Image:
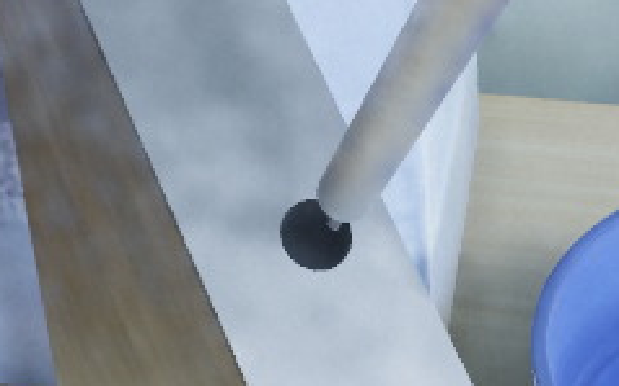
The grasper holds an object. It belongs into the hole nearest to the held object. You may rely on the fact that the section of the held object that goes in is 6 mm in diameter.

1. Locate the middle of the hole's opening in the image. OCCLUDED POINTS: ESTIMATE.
[316, 234]
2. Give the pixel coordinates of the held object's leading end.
[335, 211]
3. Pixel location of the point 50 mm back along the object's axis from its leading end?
[457, 9]
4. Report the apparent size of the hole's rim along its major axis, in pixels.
75 px
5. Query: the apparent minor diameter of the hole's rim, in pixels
68 px
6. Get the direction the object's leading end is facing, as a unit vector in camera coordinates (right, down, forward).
[-0.08, 0.42, 0.90]
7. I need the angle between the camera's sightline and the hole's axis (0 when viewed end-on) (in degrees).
21.4°
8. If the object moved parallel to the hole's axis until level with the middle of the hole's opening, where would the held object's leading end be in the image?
[316, 233]
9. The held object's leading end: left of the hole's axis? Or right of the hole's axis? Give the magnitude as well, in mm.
0.0 mm
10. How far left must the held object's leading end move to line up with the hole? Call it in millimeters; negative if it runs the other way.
0.0
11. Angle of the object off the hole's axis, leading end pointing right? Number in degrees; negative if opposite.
+3.4
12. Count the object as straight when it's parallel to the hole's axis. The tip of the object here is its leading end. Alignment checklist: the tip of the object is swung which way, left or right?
right
